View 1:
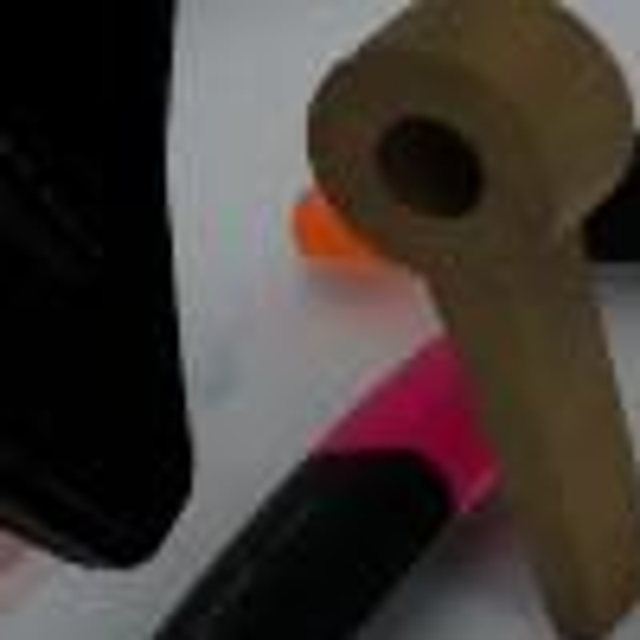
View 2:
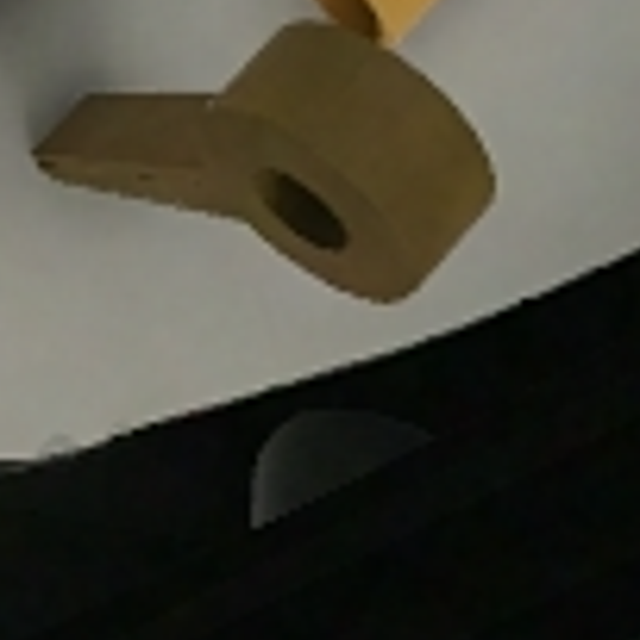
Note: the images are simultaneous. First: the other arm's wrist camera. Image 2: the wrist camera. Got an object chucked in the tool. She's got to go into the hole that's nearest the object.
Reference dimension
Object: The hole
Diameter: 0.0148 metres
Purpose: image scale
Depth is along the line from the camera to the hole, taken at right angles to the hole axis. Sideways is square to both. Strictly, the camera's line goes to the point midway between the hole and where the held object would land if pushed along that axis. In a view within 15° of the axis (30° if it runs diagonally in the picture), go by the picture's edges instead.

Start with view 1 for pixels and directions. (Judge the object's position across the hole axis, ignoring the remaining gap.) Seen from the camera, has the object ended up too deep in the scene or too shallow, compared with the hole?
Too shallow

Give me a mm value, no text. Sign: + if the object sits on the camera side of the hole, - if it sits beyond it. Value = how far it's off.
2.5

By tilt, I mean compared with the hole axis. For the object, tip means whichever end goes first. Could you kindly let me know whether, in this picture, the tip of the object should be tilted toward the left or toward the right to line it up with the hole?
The tip should be tilted toward the left.
